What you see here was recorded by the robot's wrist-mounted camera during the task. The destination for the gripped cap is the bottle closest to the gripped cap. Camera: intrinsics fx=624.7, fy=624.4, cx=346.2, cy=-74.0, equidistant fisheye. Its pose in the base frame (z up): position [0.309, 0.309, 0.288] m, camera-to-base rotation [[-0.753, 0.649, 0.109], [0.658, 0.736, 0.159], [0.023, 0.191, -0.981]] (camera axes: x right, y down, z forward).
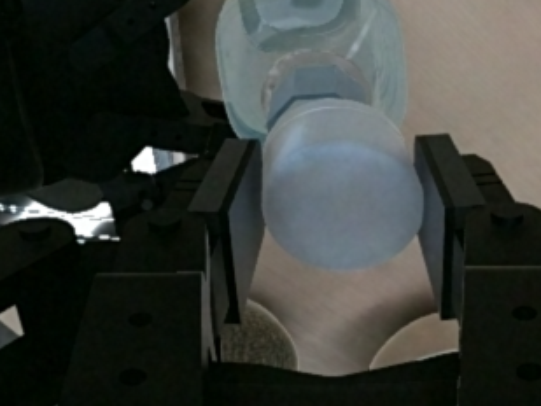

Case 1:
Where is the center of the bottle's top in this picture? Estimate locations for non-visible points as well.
[318, 138]

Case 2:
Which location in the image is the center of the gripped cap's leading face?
[335, 162]

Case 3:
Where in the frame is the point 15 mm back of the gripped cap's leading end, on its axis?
[334, 200]

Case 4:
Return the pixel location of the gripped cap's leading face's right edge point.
[408, 163]

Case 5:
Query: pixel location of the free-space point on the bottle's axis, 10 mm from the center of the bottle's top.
[317, 158]

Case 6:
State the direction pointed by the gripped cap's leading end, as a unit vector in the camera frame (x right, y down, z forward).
[-0.01, -0.16, 0.99]

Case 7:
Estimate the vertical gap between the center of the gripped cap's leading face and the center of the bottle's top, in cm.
2.29

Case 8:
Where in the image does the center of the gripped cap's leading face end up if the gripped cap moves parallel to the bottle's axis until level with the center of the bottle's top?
[334, 114]

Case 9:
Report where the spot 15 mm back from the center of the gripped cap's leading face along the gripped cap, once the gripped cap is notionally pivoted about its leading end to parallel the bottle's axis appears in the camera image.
[335, 202]

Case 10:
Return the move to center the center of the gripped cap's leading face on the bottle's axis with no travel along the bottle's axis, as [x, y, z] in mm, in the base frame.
[7.8, 2.5, 0.0]

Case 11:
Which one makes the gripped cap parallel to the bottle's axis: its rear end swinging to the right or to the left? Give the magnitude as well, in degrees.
1° right

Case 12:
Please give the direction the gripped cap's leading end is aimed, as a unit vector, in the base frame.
[0.01, 0.03, -1.00]

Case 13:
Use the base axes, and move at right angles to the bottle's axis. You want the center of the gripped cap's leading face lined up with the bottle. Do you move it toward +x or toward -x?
+x

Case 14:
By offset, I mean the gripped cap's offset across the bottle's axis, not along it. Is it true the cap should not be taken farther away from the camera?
No

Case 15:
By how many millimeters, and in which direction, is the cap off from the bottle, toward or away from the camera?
7.1 mm toward the camera

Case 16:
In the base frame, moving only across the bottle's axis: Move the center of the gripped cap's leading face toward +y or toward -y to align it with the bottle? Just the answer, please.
+y

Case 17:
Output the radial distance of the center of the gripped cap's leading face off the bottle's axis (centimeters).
0.82
